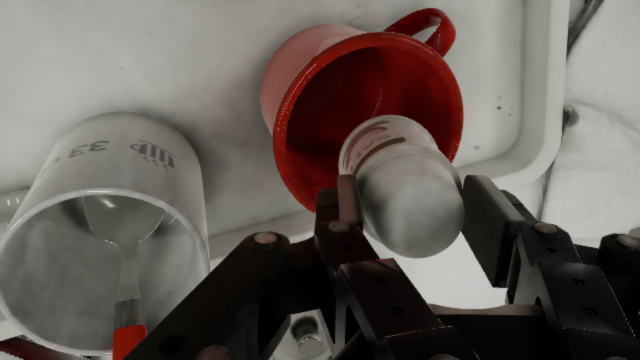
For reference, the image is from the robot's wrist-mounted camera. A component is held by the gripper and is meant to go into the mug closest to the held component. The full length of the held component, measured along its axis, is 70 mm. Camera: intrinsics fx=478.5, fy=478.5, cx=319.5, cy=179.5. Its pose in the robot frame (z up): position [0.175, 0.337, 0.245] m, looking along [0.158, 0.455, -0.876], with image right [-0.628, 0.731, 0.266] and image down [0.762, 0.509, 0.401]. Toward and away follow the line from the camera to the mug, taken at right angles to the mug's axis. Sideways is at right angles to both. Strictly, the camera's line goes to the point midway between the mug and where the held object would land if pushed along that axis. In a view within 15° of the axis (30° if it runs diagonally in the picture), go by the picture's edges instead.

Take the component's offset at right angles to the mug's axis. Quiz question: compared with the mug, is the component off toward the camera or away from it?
Away from it

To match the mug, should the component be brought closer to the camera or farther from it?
Closer

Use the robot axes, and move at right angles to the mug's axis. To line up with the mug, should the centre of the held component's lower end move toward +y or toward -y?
-y

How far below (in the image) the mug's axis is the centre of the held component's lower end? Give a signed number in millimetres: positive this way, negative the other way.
4.4

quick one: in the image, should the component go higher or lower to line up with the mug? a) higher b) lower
a

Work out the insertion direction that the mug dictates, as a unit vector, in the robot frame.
[0.00, 0.00, -1.00]

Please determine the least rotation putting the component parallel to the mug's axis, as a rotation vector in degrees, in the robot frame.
[-17, -3, 0]

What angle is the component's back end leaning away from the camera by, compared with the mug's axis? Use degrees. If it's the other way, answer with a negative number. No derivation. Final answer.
-17.0

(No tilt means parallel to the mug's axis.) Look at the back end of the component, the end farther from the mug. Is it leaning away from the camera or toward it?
Toward it

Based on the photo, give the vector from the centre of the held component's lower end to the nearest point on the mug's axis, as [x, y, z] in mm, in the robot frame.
[-5.0, -10.2, 0.0]
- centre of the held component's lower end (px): (388, 164)
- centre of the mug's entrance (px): (374, 138)
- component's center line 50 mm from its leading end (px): (409, 199)
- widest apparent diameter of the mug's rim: 184 px
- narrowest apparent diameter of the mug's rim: 159 px
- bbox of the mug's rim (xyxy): [284, 44, 455, 218]
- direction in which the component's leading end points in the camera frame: [-0.01, -0.27, 0.96]
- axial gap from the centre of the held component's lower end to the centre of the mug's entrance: 7.7 mm
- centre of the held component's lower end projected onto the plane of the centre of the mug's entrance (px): (382, 158)
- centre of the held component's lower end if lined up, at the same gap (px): (380, 143)
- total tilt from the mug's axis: 17.4°
